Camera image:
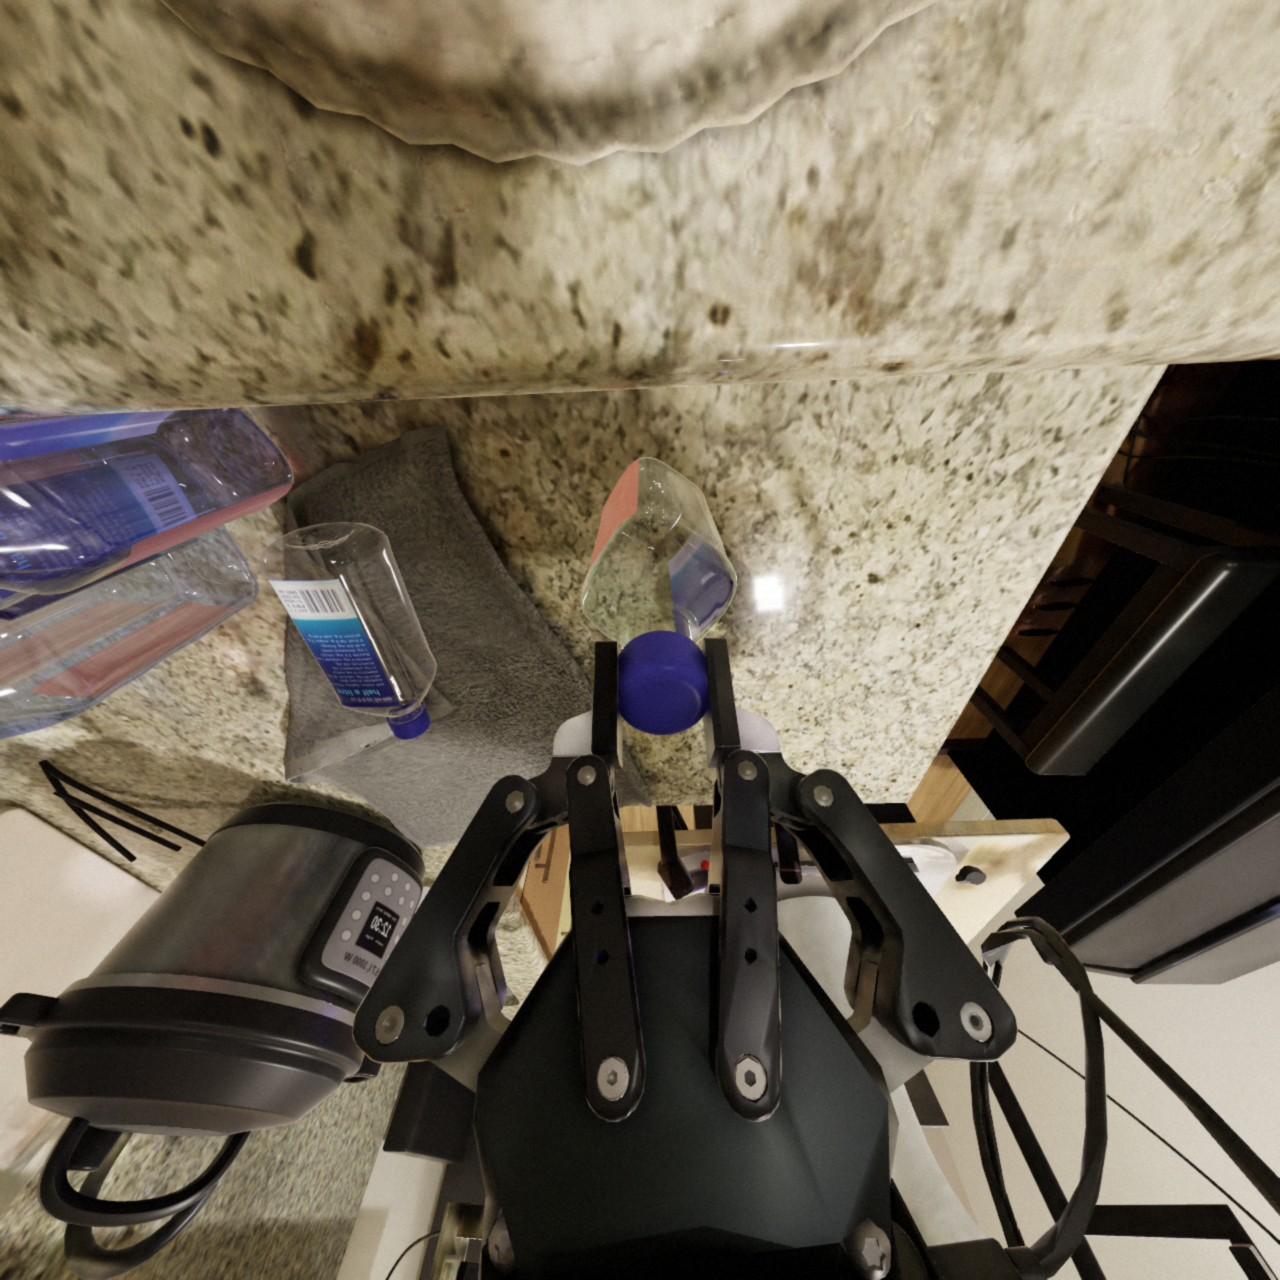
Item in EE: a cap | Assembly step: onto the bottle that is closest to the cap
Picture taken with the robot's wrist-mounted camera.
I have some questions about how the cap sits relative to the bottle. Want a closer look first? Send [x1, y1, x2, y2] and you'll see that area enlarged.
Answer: [600, 610, 740, 750]
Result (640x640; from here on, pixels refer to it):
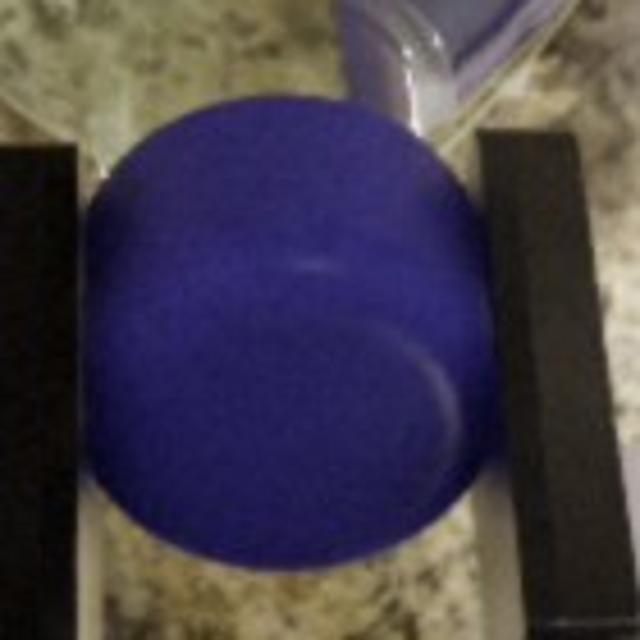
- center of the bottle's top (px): (278, 223)
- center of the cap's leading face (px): (278, 264)
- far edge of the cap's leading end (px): (286, 418)
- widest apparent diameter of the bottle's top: 321 px
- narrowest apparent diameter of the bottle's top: 251 px
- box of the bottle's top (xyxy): [117, 91, 438, 343]
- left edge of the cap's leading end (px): (77, 274)
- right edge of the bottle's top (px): (439, 216)
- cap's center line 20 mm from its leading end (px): (288, 438)
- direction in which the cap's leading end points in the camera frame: [0.01, -0.53, 0.85]
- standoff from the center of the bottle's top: 5 mm
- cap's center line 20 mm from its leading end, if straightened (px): (288, 451)
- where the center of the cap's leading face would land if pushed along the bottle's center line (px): (276, 220)
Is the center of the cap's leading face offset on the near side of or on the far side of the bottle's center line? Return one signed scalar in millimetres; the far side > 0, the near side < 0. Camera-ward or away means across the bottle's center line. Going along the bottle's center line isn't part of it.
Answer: 0
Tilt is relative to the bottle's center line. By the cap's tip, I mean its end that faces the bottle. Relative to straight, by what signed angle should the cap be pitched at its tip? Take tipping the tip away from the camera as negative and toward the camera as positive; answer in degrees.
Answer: +3.4°
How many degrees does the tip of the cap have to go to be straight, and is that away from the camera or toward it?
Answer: 3.4°, toward the camera
